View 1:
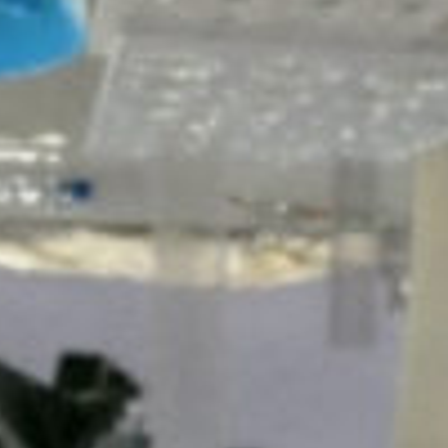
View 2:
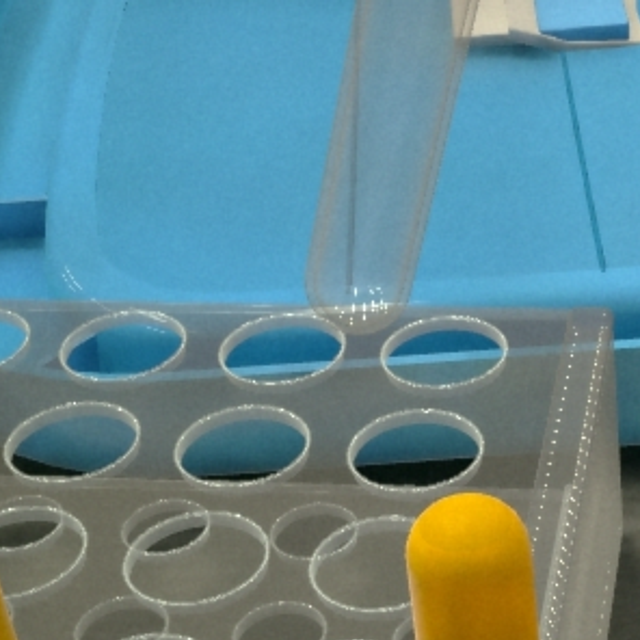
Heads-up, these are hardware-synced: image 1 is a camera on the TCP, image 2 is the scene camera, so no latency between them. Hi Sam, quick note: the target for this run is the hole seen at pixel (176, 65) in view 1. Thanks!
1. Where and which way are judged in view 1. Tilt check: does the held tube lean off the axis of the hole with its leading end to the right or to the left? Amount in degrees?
left, 1 deg

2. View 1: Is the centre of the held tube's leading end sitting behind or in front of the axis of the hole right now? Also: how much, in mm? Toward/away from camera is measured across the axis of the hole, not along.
behind, 9.9 mm

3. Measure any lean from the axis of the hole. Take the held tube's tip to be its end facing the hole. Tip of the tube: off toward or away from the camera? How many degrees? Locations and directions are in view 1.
Away, 17°

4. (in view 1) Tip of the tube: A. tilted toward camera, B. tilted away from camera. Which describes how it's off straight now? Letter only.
B
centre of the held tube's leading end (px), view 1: [192, 116]
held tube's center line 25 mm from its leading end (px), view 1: [189, 264]
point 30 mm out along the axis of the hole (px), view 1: [168, 264]
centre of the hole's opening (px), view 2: [444, 350]
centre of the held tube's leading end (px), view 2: [349, 324]
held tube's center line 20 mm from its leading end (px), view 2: [381, 170]
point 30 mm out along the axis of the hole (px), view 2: [417, 111]
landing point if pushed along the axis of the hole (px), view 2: [355, 368]
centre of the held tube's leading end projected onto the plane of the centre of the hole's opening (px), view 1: [193, 79]

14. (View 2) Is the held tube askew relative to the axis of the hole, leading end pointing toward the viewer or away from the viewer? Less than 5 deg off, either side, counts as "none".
none

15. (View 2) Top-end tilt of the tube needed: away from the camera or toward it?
The top end needs tilting 3° away from the camera.
